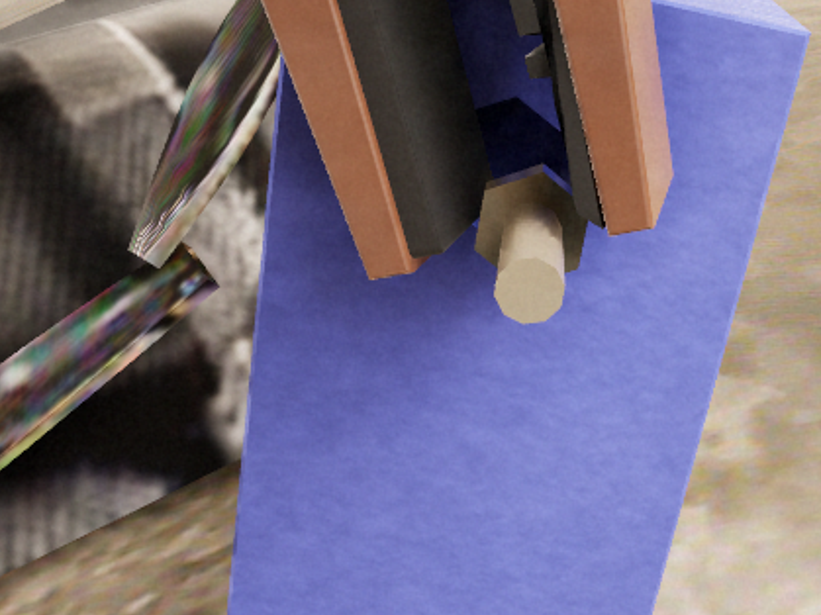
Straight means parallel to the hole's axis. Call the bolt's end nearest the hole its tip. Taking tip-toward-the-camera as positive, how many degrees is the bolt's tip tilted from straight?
-7 degrees
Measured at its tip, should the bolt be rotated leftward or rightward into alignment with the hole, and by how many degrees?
Leftward, 2°
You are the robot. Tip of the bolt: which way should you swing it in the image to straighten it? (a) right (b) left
b
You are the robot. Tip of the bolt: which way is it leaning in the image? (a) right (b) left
a
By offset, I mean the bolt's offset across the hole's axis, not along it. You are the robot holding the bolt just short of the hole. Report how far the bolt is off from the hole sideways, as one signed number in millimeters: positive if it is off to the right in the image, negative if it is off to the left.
+2.7 mm
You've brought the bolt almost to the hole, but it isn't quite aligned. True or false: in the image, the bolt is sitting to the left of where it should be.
False
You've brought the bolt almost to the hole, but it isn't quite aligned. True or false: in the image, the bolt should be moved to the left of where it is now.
True
